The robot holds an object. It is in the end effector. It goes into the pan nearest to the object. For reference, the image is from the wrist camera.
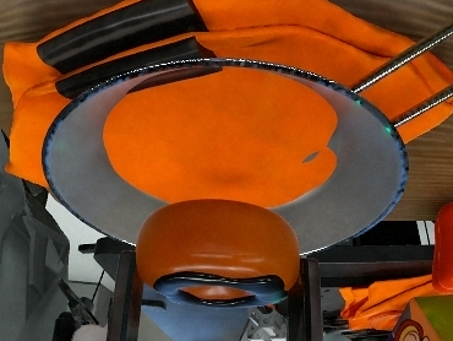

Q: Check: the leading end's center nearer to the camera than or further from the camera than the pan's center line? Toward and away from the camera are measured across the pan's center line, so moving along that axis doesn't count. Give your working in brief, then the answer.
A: Leading end at [219, 229], pan at [224, 203]
Gap along the axis ≈ 7.5 mm
Pushed straight in, it lands at [220, 211]
Its miss has a component of 8.1 px further from the camera
Scale that way ≈ 1.19 px/mm
Offset = 8.1 / 1.19 = 6.8 mm
Answer: Further
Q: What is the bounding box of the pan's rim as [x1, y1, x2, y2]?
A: [50, 68, 401, 260]
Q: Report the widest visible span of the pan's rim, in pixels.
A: 352
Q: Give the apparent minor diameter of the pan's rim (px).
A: 192
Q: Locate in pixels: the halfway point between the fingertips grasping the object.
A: [218, 256]
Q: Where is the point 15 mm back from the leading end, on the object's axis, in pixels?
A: [217, 266]
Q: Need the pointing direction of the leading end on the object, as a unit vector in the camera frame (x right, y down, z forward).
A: [0.05, -0.86, 0.51]
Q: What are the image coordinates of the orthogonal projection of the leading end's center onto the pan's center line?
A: [223, 221]
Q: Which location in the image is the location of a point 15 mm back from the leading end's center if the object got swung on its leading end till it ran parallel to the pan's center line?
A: [217, 266]
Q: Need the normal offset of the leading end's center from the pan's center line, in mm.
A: 6.9
